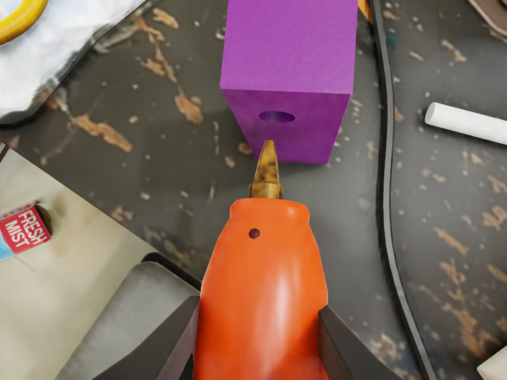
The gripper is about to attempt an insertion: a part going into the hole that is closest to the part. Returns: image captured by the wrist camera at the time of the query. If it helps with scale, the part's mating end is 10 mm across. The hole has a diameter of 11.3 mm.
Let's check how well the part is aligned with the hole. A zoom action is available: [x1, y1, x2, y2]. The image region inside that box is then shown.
[170, 60, 370, 260]
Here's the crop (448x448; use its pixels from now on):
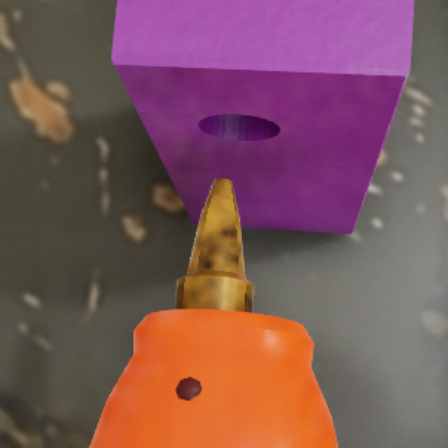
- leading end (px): (222, 181)
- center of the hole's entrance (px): (239, 128)
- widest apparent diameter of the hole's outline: 83 px
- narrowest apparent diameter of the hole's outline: 26 px
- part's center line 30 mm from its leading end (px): (206, 409)
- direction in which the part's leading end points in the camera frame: [0.08, -0.98, 0.21]
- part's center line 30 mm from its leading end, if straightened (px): (203, 409)
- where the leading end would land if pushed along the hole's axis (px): (228, 118)

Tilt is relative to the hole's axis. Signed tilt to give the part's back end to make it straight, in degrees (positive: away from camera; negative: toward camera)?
+5°

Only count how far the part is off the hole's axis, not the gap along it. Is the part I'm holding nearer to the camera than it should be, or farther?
It's nearer than it should be.

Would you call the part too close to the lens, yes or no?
Yes

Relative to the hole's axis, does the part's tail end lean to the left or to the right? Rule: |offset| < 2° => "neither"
neither

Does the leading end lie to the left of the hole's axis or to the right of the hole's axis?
left
